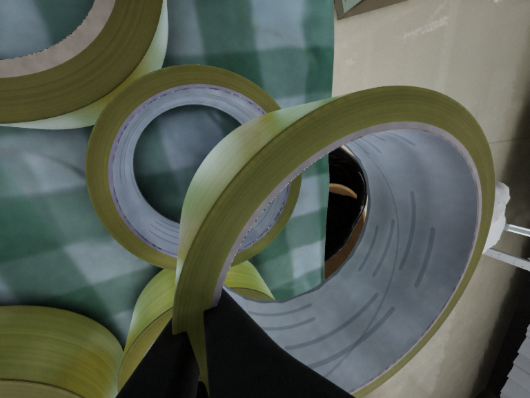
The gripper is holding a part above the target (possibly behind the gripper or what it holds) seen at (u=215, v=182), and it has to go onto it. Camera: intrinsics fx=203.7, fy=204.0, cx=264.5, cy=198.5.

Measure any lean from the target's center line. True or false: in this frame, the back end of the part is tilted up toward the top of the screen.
False

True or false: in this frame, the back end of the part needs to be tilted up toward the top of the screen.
True

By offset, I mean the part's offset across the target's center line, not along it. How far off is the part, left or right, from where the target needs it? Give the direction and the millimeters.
29 mm right

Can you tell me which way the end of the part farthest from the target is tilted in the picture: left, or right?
Left

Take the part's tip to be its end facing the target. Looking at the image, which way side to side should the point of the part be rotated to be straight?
Left

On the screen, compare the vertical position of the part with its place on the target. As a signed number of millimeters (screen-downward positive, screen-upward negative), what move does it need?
-17 mm
